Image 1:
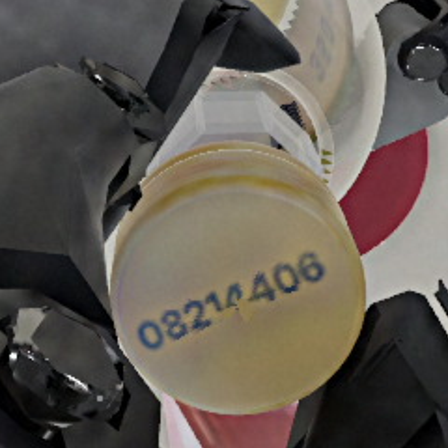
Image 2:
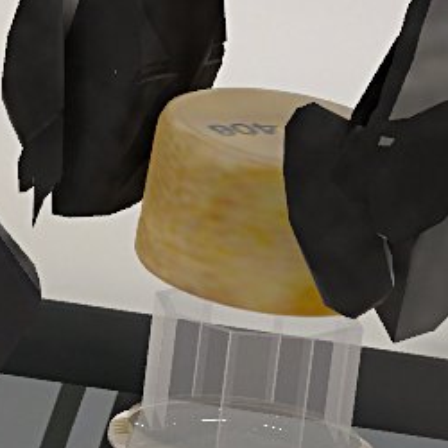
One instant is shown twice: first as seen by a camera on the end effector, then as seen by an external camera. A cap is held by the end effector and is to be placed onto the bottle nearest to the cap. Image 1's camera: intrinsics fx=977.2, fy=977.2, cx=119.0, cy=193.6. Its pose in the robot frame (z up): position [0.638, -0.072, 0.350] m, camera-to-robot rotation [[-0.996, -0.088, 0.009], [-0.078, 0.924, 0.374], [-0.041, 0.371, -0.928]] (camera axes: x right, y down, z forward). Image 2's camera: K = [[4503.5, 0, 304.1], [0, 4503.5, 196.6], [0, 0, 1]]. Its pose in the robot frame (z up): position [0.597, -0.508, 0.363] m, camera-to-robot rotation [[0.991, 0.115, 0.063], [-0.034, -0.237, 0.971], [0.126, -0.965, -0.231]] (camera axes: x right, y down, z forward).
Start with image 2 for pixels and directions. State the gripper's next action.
Tilt the cap's back end 2.4 degrees left and 5.1 degrees away from the camera, pivoting on its leading end. Move the cap 5.1 mm towards the camera. Then slide it straight on.
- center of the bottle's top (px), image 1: (235, 205)
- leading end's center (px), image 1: (231, 251)
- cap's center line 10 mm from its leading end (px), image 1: (234, 281)
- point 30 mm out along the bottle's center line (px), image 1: (256, 320)
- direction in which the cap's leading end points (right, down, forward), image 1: [0.07, -0.28, 0.96]
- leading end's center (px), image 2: (261, 269)
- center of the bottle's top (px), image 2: (258, 309)
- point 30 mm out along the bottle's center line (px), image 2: (292, 46)
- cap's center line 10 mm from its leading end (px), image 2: (276, 186)
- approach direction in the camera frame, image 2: [-0.13, 0.96, 0.23]
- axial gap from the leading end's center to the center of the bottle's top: 3.2 mm
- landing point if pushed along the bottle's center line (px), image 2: (258, 297)
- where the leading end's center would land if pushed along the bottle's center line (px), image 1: (229, 241)
